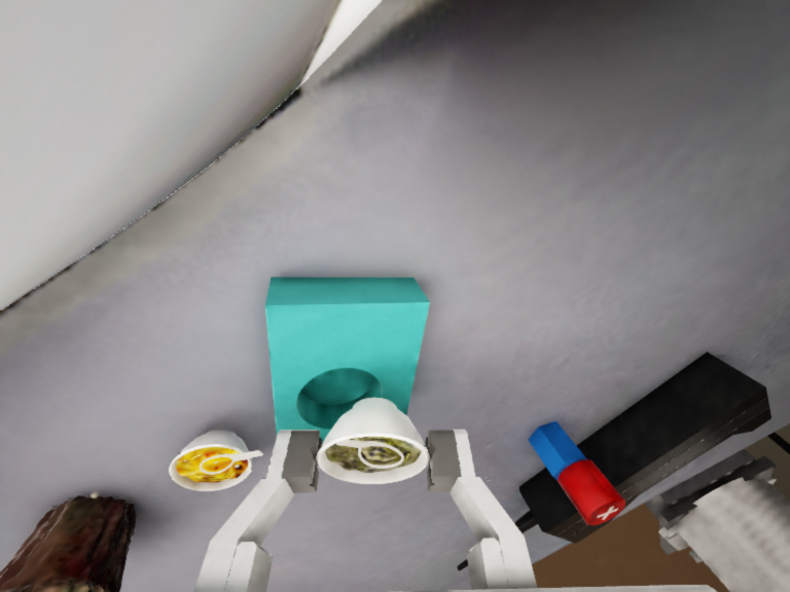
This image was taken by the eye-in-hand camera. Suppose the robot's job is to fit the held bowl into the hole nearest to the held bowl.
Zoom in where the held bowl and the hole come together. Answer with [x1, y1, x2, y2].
[230, 270, 520, 560]
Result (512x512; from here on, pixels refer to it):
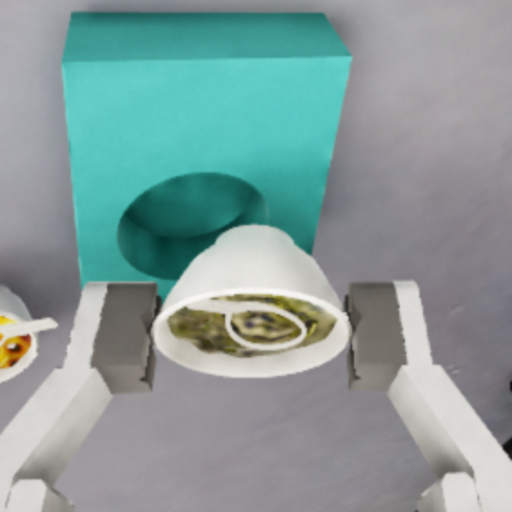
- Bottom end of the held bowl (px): (254, 247)
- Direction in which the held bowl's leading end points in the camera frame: [-0.02, -0.64, 0.77]
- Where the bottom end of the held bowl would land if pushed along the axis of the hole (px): (241, 190)
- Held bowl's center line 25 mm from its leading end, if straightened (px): (277, 343)

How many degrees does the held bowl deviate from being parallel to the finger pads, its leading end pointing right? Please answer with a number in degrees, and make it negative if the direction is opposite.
0

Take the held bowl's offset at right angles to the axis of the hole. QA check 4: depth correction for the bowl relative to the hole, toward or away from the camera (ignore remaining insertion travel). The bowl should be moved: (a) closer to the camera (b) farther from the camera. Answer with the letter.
b

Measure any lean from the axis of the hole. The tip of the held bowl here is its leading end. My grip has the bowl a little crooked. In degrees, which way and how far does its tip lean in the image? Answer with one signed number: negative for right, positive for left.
-13°

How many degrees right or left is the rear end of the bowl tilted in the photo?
13° left.

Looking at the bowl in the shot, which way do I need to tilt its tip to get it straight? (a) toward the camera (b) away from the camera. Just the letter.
b

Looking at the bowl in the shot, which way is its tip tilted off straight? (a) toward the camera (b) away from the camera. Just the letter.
a
